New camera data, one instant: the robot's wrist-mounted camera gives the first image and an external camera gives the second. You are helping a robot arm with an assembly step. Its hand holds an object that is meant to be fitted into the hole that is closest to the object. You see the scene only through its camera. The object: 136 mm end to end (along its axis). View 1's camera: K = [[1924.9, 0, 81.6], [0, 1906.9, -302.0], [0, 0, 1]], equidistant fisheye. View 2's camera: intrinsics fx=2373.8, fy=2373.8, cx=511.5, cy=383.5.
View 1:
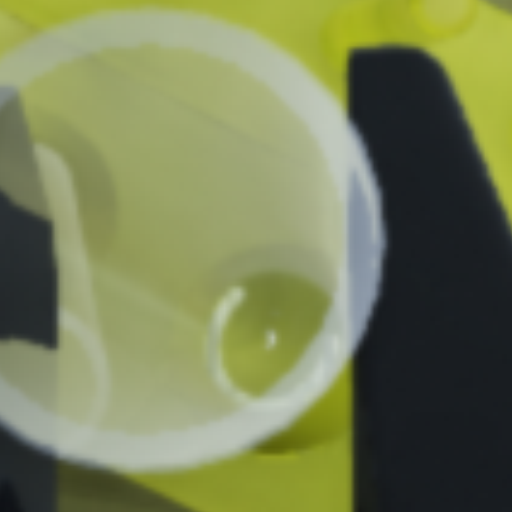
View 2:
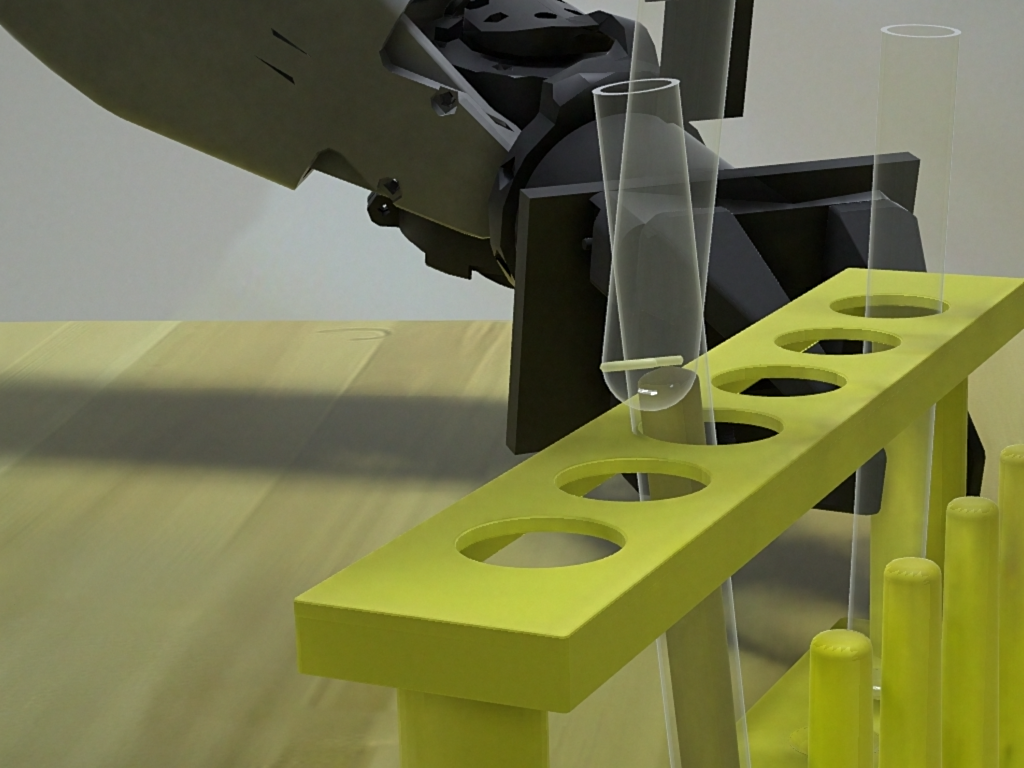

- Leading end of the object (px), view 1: (275, 341)
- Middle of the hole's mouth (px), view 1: (280, 351)
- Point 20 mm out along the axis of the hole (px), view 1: (304, 371)
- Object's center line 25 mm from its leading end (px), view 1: (266, 334)
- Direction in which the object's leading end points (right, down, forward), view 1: [0.13, 0.35, 0.93]
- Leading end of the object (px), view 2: (645, 410)
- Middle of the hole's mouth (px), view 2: (632, 479)
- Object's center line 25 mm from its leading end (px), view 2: (662, 240)
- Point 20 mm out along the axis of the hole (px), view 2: (632, 346)
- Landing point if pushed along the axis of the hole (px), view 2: (645, 475)
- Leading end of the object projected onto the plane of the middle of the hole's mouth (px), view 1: (264, 332)

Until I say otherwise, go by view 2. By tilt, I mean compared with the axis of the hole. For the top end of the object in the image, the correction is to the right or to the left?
left

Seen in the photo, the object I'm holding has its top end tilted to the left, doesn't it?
No

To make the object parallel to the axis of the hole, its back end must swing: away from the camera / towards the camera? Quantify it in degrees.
9° towards

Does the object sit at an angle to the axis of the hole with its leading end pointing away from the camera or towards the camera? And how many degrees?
9° towards

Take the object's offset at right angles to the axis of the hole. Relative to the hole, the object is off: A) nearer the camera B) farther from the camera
B
